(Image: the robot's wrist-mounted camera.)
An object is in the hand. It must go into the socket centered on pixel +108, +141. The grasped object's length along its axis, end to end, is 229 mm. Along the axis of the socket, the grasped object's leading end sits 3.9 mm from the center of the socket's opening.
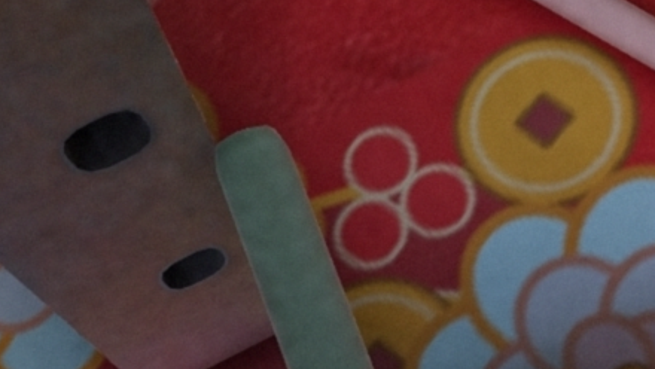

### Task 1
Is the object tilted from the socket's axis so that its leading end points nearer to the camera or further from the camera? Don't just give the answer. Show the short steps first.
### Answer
If it were straight, the object would be seen about 60° from end-on
It's seen about 62° from end-on
Its back end leans 62 - 60 = 2° further from the camera, so its leading end points nearer to the camera
Answer: nearer
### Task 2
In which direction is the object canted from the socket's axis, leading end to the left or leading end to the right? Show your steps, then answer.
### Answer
Leading end at (244, 137)
10 mm back along its center line: (285, 246)
If it were straight, that would be at (299, 238)
The difference has a component of 15.7 px to the left
At about 12.92 px/mm, that's 15.7 / 12.92 = 1.2 mm
Its back end leans asin(1.2 / 10) = 7° that way, so its leading end points to the right
Answer: right
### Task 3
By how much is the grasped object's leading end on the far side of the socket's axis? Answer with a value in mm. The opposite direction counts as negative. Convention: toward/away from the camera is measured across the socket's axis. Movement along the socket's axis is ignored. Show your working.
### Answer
Leading end at (244, 137), socket at (108, 141)
Gap along the axis ≈ 3.9 mm
Pushed straight in, it lands at (224, 99)
Its miss has a component of 11.1 px further from the camera
Scale that way ≈ 7.13 px/mm
Offset = 11.1 / 7.13 = 1.6 mm
Answer: 1.6
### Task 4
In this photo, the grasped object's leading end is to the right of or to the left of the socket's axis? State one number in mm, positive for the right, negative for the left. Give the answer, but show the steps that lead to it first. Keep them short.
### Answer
Leading end at (244, 137), socket at (108, 141)
Gap along the axis ≈ 3.9 mm
Pushed straight in, it lands at (224, 99)
Its miss has a component of 122.6 px to the right
Scale that way ≈ 12.66 px/mm
Offset = 122.6 / 12.66 = 9.7 mm
Answer: 9.7
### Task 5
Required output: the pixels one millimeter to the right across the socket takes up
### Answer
13.0
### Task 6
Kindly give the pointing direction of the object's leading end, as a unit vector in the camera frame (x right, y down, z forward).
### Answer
[-0.36, -0.90, 0.24]
